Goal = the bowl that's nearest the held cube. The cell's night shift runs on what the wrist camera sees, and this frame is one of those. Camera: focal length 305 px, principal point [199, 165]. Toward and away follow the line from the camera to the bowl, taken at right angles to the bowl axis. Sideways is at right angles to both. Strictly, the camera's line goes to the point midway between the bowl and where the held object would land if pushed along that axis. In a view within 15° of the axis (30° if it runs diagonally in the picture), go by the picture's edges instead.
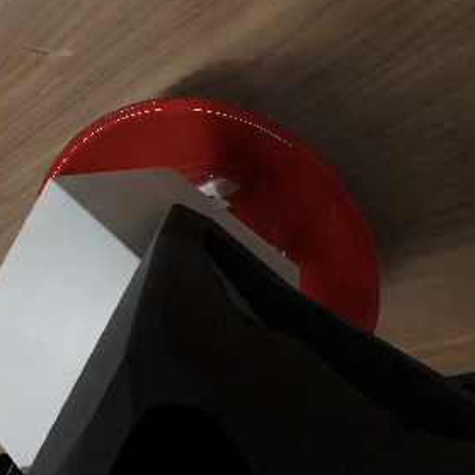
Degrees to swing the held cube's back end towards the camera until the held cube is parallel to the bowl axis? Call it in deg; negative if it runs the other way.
-6
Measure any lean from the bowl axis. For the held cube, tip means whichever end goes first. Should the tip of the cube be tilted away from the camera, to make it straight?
No
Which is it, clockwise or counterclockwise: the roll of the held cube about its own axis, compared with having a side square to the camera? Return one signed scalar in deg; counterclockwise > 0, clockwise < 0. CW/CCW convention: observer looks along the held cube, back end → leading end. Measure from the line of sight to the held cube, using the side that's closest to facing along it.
7
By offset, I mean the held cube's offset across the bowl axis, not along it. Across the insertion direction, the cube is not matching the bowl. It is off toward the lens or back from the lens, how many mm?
Toward the lens, 11 mm.
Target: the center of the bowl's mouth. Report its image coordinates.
[179, 283]
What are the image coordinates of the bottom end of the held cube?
[186, 273]
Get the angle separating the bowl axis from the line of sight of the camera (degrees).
37 degrees
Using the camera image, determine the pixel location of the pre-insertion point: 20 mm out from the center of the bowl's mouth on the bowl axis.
[162, 310]
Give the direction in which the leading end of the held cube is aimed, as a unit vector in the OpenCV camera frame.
[0.32, -0.04, 0.95]
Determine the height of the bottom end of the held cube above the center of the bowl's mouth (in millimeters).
7 mm
